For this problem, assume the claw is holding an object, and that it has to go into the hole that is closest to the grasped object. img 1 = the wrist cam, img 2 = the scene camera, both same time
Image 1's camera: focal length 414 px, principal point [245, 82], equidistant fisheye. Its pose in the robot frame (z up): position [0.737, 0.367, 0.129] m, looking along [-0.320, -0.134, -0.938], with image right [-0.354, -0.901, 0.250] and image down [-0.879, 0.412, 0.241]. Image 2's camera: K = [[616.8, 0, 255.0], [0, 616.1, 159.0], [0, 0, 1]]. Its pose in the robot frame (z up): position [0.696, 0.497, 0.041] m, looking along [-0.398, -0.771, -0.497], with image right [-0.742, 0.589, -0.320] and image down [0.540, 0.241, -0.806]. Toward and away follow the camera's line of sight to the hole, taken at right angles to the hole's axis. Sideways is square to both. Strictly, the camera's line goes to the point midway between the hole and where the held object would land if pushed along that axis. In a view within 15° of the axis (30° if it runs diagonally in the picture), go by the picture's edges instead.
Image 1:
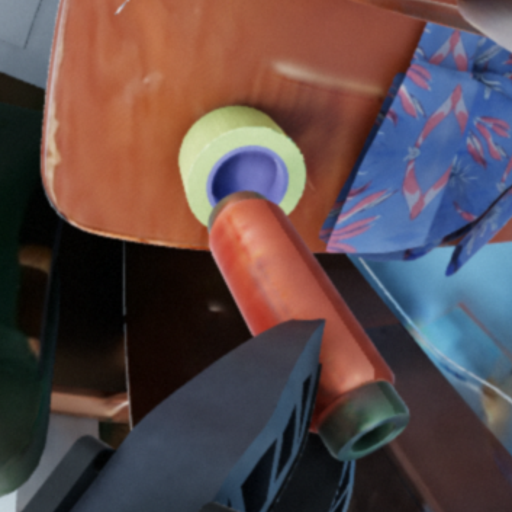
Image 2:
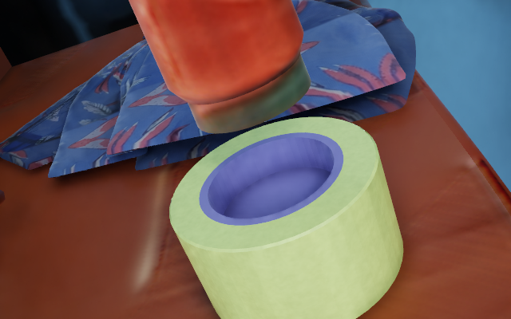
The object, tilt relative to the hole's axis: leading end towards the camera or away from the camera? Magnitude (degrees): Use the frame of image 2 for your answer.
3° towards
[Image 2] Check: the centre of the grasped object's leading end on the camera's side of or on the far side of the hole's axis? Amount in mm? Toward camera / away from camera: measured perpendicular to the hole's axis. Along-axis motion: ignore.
10.9 mm to the camera's side
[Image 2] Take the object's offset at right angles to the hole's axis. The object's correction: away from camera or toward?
Away from the camera.
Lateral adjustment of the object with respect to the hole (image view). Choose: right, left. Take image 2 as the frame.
Left
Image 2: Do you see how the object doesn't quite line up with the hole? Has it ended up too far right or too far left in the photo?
It's ended up too far right.
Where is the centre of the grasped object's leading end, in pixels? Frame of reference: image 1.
[241, 221]
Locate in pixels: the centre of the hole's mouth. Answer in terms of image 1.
[248, 185]
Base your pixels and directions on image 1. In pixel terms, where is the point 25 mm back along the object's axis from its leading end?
[260, 251]
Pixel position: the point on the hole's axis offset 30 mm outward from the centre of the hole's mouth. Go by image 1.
[265, 215]
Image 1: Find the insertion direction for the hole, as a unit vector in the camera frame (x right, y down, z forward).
[-0.25, -0.24, 0.94]
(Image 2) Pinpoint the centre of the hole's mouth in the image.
[269, 175]
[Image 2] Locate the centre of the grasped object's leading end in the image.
[252, 100]
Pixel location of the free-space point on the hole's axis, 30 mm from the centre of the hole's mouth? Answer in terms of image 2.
[235, 88]
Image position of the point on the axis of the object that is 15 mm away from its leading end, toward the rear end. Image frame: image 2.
[231, 48]
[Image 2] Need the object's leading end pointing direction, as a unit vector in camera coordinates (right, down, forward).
[0.36, 0.82, 0.45]
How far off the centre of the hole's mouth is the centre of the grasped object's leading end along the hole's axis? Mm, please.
29.7 mm
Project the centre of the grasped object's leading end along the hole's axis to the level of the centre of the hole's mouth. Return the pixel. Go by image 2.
[286, 190]
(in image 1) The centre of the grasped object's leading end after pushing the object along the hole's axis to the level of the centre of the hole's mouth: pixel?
[227, 190]
